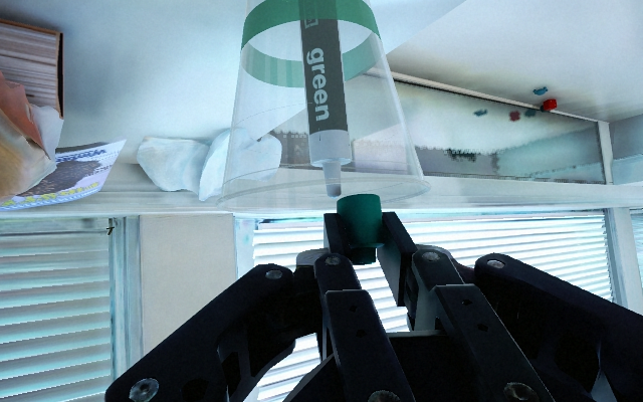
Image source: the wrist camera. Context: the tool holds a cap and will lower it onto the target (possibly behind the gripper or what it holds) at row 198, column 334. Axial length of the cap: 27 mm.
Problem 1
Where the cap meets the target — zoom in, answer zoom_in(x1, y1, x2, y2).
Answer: zoom_in(310, 180, 420, 290)
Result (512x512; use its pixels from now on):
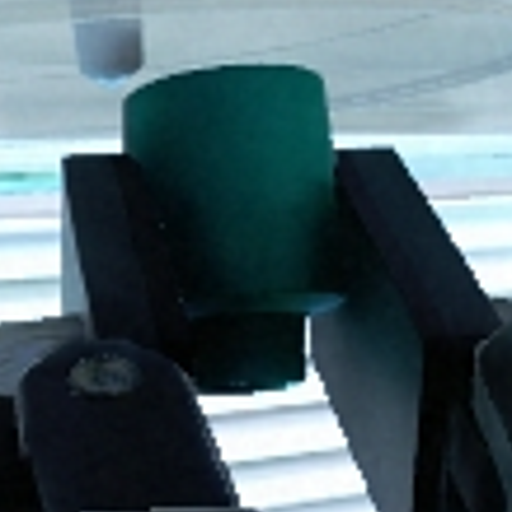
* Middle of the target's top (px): (112, 84)
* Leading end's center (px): (221, 88)
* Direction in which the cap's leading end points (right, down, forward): [-0.05, -0.96, 0.27]
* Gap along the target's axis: 1.5 mm
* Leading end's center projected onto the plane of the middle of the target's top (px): (220, 72)
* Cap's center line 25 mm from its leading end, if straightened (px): (247, 365)
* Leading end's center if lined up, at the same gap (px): (113, 100)

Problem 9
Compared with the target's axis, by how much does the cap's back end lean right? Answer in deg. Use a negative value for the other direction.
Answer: -1

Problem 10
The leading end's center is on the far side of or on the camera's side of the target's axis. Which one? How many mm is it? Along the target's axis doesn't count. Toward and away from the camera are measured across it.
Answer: Hard to tell from this view: somewhere between 6.0 mm to the camera's side and 9.0 mm to the far side. A closer look or another angle would help.

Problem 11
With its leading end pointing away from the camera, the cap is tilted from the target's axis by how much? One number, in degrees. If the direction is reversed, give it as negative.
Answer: 9

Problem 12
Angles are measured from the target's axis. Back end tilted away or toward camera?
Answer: toward
